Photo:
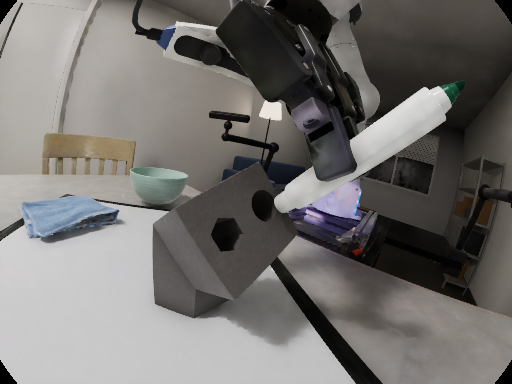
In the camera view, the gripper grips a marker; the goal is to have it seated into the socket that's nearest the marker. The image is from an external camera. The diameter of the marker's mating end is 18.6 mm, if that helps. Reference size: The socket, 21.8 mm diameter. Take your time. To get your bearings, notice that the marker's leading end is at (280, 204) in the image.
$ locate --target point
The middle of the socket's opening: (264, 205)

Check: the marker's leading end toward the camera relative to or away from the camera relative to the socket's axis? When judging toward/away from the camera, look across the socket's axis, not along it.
away

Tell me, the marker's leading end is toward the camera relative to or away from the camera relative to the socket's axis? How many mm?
away, 11.4 mm

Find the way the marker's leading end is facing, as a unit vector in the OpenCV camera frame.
[-0.57, 0.44, 0.69]

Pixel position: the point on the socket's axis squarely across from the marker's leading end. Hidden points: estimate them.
(268, 204)

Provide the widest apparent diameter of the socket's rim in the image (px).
33 px

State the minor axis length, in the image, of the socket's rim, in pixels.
24 px

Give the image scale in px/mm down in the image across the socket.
1.5

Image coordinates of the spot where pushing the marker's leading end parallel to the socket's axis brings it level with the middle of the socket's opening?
(277, 205)

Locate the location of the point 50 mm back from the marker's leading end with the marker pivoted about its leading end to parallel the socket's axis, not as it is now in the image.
(343, 183)

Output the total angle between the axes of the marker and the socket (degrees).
10°
